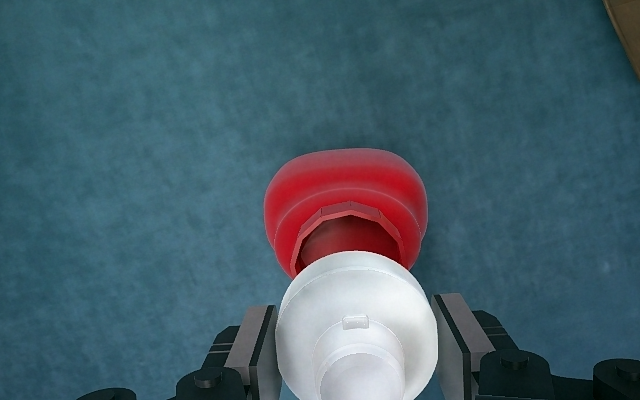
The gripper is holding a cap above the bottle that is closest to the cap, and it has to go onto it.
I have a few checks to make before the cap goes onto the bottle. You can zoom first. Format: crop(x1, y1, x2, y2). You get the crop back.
crop(170, 110, 460, 400)
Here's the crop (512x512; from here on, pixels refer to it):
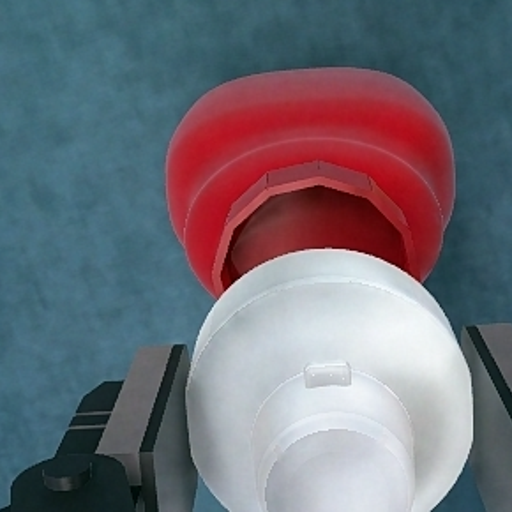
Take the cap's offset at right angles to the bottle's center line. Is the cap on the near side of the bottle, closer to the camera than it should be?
No
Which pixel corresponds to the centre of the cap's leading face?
(325, 375)
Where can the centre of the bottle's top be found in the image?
(316, 278)
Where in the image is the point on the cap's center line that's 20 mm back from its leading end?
(331, 436)
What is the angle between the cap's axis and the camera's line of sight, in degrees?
24
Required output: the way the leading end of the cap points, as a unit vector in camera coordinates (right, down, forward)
[0.02, -0.21, 0.98]
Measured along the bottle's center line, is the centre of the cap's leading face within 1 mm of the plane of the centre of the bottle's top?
no
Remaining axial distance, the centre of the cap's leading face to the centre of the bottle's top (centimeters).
1.9 cm
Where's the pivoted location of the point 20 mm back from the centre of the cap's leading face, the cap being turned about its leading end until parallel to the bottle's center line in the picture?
(330, 435)
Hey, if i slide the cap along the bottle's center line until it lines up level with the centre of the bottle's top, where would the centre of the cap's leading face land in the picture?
(322, 331)
